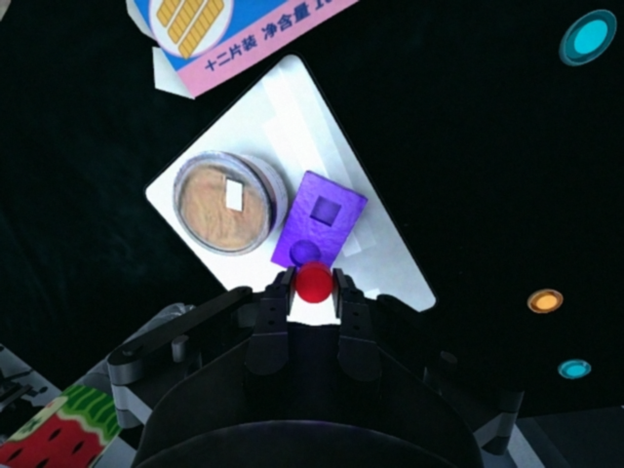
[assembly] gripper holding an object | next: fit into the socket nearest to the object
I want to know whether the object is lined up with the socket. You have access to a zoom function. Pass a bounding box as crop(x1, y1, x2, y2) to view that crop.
crop(270, 220, 370, 320)
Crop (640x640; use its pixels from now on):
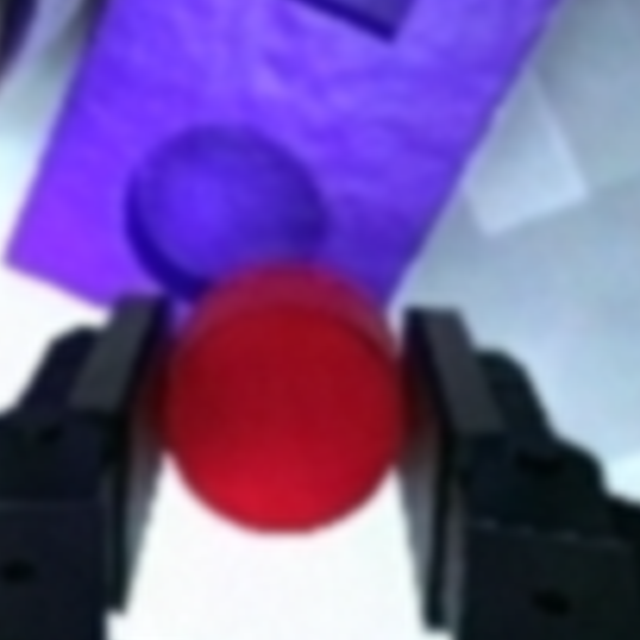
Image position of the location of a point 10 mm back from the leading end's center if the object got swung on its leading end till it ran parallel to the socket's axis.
(276, 420)
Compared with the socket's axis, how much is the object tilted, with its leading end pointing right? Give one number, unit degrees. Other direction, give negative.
-2.6
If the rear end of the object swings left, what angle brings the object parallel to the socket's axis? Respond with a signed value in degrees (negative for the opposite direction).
2.6
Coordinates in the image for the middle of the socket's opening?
(223, 220)
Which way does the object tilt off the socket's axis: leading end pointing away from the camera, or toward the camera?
Away
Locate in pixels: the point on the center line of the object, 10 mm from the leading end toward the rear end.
(283, 408)
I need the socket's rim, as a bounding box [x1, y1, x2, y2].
[123, 124, 323, 311]
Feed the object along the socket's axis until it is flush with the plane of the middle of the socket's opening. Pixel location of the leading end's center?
(311, 243)
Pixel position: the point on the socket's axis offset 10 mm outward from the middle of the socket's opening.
(212, 250)
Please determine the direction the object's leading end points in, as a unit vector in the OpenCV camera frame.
[0.03, -0.18, 0.98]
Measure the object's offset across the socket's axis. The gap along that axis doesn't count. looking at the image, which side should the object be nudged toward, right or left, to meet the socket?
left
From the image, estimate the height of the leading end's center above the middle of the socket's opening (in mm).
37.1
